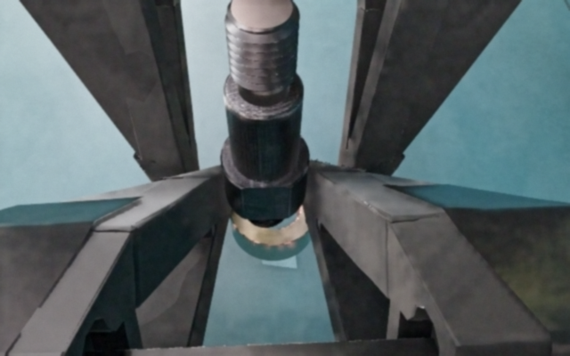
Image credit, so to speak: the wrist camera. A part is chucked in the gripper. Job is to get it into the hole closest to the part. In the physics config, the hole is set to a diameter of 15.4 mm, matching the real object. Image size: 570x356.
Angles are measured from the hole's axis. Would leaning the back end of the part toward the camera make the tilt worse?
Yes
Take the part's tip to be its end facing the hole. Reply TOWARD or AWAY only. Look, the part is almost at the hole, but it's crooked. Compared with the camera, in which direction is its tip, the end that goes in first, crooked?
AWAY
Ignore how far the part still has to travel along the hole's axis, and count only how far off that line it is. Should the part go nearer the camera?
No
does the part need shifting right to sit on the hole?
yes
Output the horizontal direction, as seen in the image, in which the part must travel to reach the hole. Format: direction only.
right
